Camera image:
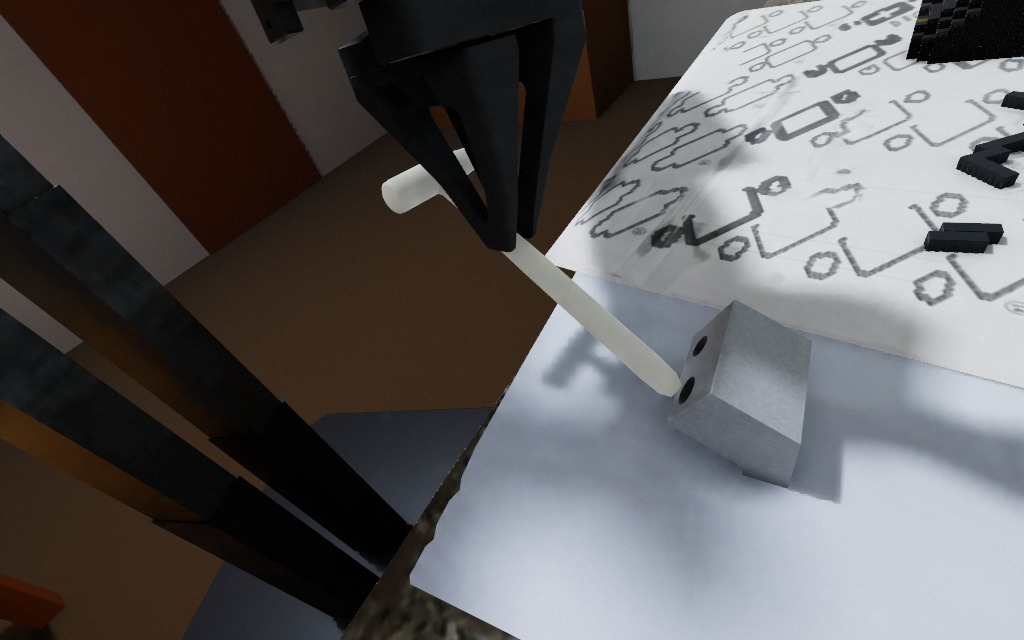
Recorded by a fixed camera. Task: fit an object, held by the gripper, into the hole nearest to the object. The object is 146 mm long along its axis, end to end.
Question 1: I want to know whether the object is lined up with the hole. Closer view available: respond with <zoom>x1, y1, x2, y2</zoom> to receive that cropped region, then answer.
<zoom>550, 310, 710, 470</zoom>
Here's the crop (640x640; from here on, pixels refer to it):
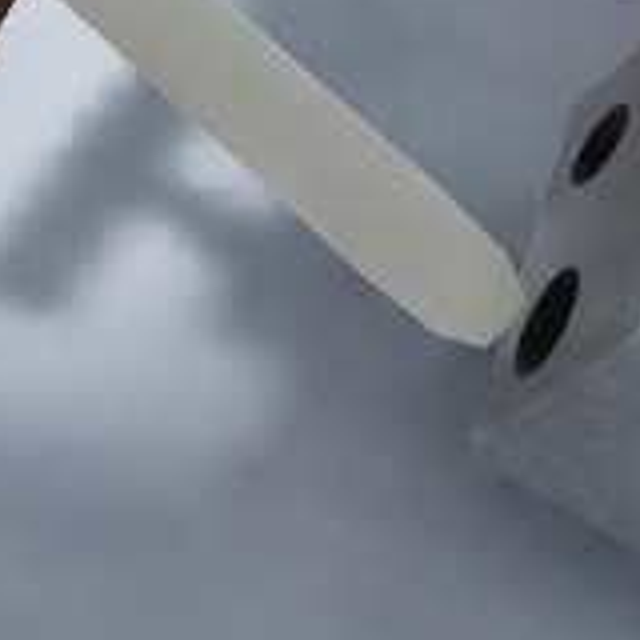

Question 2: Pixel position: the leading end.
x=505, y=323

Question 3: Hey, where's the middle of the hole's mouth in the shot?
x=546, y=321

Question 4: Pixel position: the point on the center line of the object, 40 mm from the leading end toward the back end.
x=191, y=45

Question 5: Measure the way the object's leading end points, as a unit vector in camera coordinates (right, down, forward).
[0.71, 0.67, -0.22]

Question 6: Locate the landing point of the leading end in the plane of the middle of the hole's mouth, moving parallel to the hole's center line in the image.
x=537, y=342

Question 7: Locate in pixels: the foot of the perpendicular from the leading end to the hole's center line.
x=514, y=302

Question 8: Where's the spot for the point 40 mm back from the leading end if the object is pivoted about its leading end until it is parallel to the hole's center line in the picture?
x=140, y=114

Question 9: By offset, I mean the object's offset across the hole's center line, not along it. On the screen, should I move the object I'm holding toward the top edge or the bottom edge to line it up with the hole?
top

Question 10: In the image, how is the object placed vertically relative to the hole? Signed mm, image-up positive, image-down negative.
-2.1 mm

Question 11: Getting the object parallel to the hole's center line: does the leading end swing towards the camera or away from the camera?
away

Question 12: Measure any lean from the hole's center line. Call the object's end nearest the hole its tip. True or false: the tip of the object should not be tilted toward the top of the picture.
False

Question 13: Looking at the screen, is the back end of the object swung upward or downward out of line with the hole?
upward
